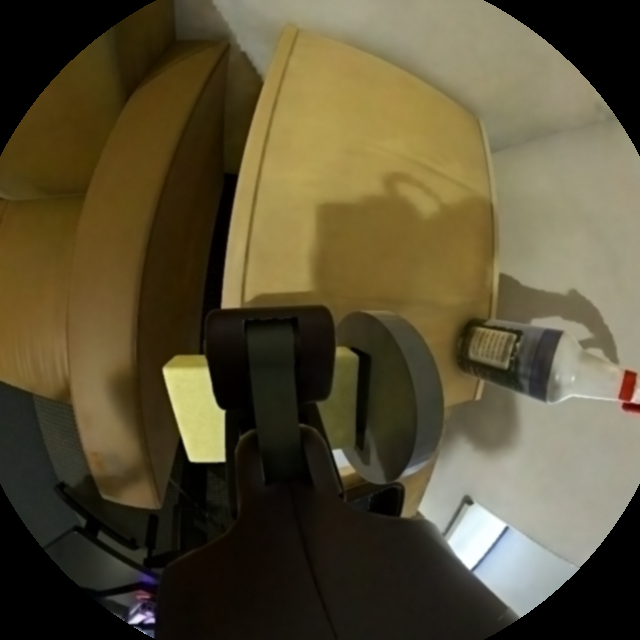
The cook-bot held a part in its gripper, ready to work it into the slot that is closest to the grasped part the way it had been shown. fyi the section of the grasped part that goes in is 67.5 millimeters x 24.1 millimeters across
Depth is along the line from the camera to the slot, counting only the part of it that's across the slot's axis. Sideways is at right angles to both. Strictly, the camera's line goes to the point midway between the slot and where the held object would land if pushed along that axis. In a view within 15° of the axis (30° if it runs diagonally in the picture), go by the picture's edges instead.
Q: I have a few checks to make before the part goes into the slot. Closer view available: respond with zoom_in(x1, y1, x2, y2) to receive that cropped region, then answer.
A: zoom_in(130, 270, 420, 560)
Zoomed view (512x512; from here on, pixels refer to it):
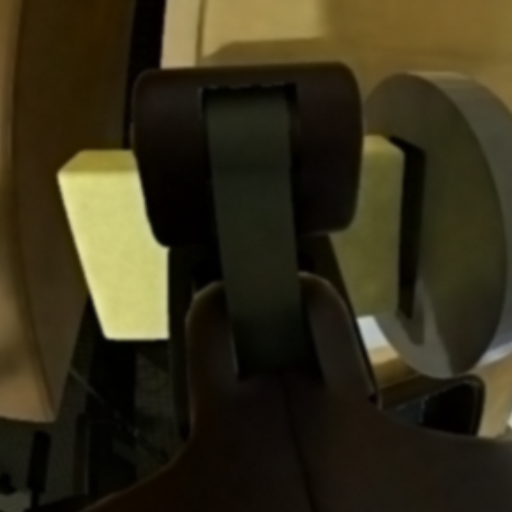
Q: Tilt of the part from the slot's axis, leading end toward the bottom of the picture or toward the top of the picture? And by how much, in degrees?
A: 1° down
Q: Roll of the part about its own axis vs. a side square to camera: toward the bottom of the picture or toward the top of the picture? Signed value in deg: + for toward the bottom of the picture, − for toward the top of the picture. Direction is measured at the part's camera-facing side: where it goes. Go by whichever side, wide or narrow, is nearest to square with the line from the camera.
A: 29
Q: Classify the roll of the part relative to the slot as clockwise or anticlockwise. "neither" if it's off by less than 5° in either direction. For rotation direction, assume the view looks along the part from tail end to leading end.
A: neither
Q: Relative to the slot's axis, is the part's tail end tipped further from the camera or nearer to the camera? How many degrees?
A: 6° further
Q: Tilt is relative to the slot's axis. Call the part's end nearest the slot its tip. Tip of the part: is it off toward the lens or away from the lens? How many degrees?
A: Toward the lens, 6°
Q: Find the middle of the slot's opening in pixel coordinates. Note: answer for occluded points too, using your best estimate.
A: (401, 230)
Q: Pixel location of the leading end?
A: (392, 226)
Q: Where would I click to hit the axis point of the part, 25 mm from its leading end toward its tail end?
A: (328, 235)
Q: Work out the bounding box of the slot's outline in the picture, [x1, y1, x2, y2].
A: [380, 133, 426, 322]
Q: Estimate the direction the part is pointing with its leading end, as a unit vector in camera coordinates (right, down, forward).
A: [0.97, -0.05, 0.25]
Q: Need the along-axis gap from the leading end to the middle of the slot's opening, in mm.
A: 5
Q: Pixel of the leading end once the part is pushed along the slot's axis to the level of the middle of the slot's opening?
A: (403, 224)
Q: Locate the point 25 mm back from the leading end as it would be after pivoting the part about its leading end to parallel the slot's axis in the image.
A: (329, 236)
